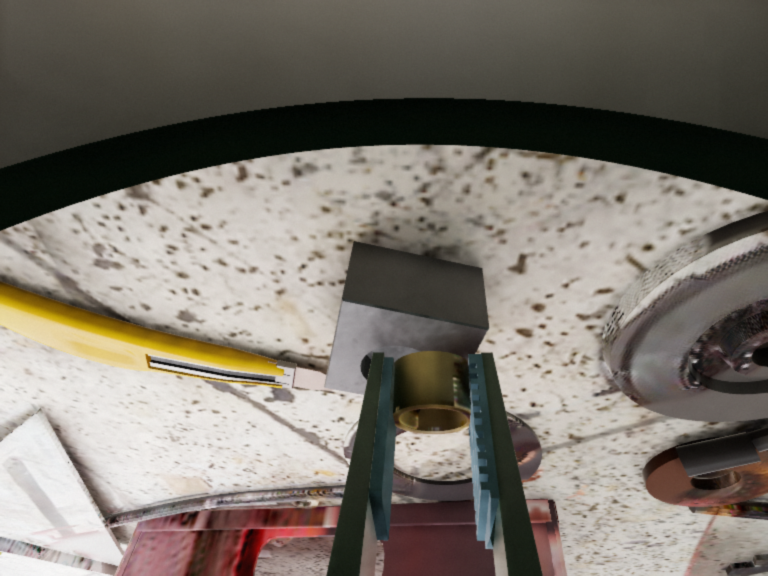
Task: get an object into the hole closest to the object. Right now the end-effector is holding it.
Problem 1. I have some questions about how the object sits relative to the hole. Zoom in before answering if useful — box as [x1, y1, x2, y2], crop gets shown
[310, 250, 600, 540]
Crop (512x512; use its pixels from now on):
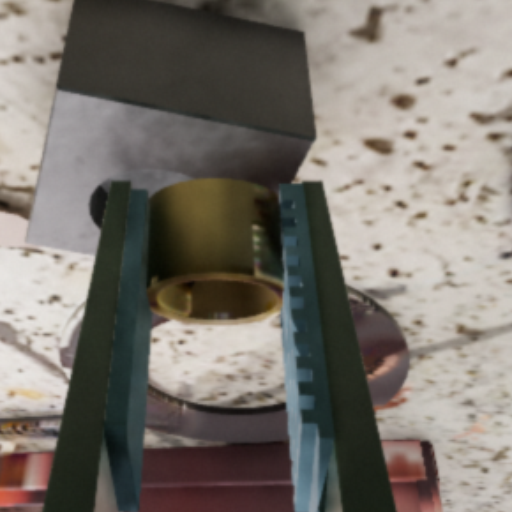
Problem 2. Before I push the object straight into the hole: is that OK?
No. Swing the object's back end 11.6 degrees to the near side, pivoting on its leading end. Shift the object 11.6 mm left and 13.5 mm to the far side. Then guide it straight in.
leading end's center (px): [215, 210]
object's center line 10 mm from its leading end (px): [216, 262]
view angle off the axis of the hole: 52.5 degrees
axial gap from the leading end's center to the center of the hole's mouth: 9.4 mm
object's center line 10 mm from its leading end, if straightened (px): [215, 256]
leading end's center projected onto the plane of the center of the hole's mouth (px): [215, 171]
